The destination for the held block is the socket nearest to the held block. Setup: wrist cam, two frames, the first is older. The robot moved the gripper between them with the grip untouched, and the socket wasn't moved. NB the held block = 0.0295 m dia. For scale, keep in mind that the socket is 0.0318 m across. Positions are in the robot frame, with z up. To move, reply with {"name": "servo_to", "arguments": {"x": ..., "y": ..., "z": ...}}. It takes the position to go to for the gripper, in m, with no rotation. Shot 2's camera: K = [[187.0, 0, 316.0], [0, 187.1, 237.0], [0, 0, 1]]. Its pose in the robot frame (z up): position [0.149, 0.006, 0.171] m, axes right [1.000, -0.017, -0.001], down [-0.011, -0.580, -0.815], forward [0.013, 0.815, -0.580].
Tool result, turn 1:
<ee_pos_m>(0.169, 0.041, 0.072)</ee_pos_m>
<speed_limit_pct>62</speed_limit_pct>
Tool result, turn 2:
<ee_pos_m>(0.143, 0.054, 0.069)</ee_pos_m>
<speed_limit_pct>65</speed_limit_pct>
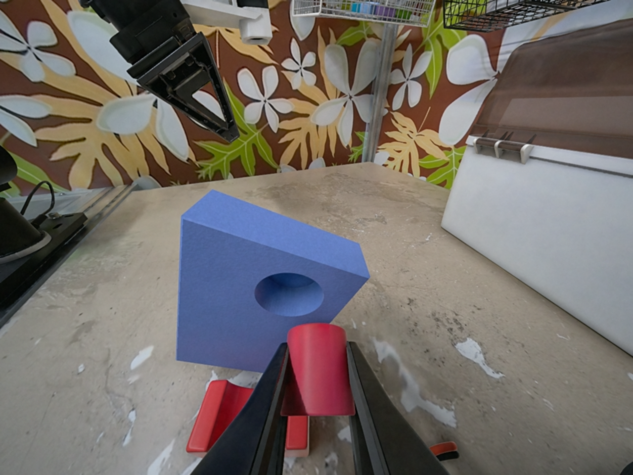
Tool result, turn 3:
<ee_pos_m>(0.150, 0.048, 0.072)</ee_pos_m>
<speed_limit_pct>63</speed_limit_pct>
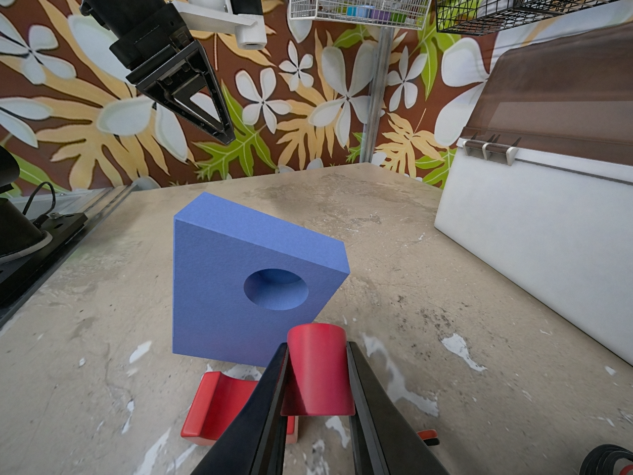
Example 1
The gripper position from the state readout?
(0.150, 0.048, 0.072)
